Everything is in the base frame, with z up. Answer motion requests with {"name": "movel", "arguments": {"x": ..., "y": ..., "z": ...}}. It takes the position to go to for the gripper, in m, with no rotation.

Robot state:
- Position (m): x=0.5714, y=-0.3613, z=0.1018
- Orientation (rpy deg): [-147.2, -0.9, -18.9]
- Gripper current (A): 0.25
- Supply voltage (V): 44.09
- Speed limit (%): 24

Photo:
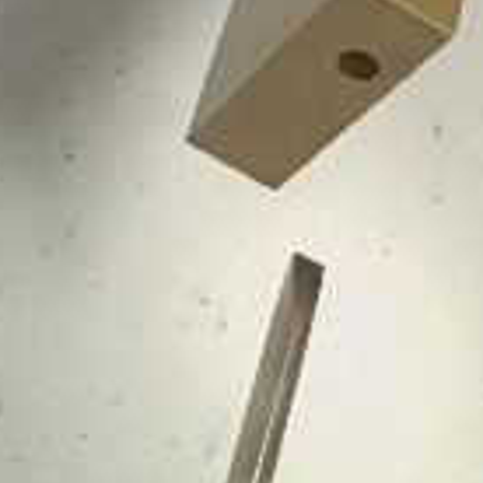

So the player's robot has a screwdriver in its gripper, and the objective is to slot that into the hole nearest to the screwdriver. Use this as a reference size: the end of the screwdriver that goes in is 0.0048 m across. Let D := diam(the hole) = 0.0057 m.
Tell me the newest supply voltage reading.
44.09 V
